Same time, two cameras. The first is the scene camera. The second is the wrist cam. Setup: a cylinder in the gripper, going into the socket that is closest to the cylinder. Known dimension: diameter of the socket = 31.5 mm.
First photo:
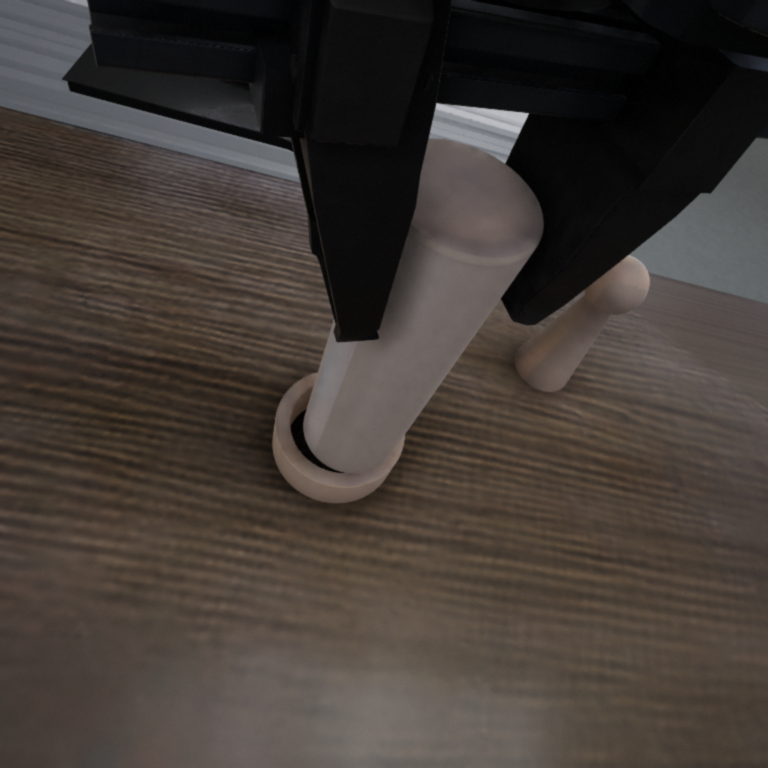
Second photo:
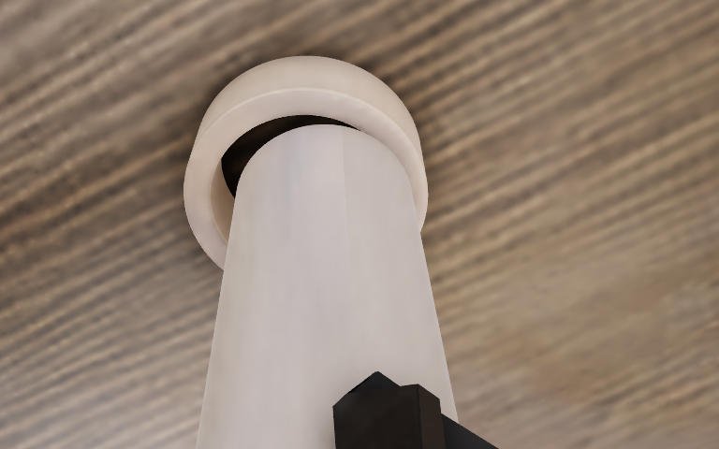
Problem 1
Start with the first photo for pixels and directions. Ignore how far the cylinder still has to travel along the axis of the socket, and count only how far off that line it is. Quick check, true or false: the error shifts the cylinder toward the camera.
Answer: True
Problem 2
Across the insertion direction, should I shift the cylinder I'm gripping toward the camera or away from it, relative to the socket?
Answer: I should shift it away from the camera.
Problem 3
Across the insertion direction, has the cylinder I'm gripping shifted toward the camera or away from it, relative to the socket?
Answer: It has shifted toward the camera.
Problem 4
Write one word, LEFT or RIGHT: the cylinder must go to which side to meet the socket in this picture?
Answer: LEFT
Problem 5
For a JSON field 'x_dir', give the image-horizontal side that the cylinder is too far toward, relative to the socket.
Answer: right
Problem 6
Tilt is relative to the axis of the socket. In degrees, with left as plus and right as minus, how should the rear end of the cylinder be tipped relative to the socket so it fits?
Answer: +2°
